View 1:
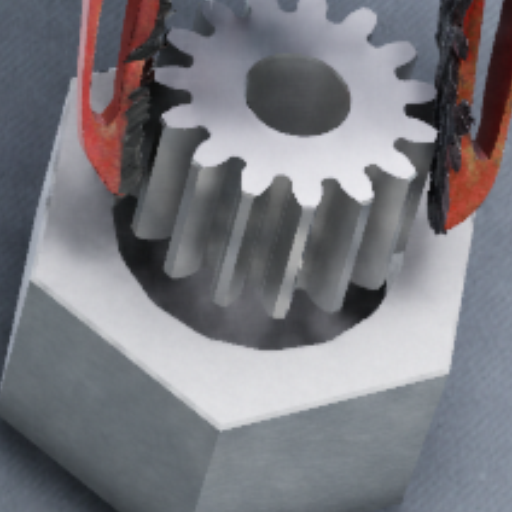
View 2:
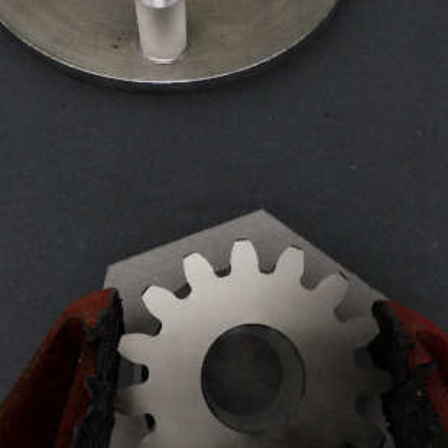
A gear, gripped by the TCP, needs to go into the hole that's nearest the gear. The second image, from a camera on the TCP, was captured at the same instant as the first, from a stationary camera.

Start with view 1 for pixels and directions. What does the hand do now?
Swing the gear's top 8 degrees to the near side, pivoting on its bottom. Move the gear 0.5 mm to the near side. Then slide it straight in.
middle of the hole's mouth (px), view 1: [258, 222]
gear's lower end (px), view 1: [266, 205]
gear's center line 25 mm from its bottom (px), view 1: [296, 95]
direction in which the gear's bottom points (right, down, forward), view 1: [-0.13, 0.67, 0.73]
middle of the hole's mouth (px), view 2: [243, 373]
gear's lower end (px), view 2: [243, 373]
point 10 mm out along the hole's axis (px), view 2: [247, 367]
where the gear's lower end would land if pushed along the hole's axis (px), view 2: [241, 375]
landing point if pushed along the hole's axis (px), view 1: [261, 220]
